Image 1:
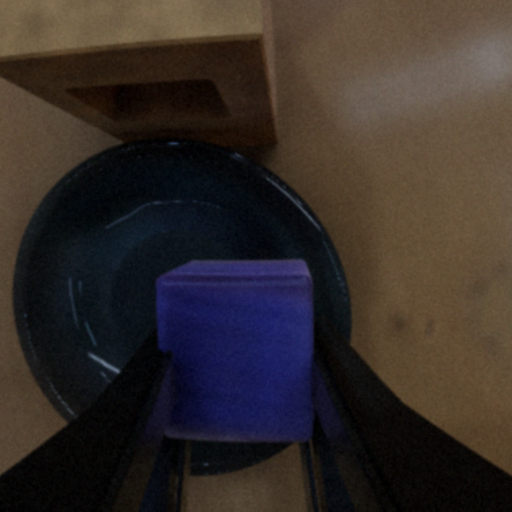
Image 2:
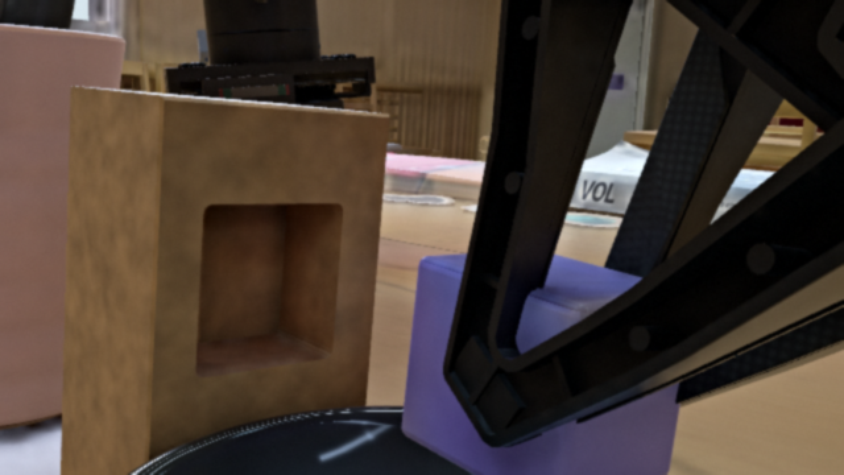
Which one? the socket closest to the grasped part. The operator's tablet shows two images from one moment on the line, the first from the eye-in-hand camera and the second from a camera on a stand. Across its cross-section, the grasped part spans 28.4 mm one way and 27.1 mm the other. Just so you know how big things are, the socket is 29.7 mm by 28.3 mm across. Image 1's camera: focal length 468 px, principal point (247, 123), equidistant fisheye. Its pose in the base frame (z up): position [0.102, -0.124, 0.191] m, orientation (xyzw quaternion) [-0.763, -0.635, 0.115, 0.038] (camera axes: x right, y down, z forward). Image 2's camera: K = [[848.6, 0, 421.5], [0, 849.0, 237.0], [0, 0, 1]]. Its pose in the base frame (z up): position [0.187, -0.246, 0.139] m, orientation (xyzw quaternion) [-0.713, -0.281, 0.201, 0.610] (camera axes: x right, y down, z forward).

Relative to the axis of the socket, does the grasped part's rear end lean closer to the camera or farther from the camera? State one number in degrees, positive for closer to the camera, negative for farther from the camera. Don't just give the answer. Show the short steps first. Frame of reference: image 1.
Leading end at (240, 267)
30 mm back along its center line: (243, 406)
If it were straight, that would be at (244, 408)
The difference has a component of 1.3 px farther from the camera
At about 1.83 px/mm, that's 1.3 / 1.83 = 0.7 mm
Its rear end leans asin(0.7 / 30) = 1° that way, so its leading end points closer to the camera
Final answer: -1
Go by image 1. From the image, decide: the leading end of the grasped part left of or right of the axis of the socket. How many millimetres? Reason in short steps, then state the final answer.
Leading end at (240, 267), socket at (155, 104)
Gap along the axis ≈ 33.1 mm
Pushed straight in, it lands at (236, 103)
Its miss has a component of 81.1 px right
Scale that way ≈ 4.87 px/mm
Offset = 81.1 / 4.87 = 16.7 mm
Final answer: right, 16.7 mm
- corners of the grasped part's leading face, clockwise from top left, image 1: (153, 275), (188, 259), (306, 258), (313, 275)
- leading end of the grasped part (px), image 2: (469, 336)
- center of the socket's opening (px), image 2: (273, 287)
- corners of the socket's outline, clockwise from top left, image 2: (203, 204), (343, 203), (332, 357), (195, 379)
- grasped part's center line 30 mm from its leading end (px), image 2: (622, 397)
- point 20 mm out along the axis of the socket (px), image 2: (339, 313)
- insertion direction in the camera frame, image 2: [-0.66, -0.17, 0.73]
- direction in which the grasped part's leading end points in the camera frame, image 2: [-0.65, -0.19, 0.73]
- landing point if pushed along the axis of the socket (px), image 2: (347, 292)
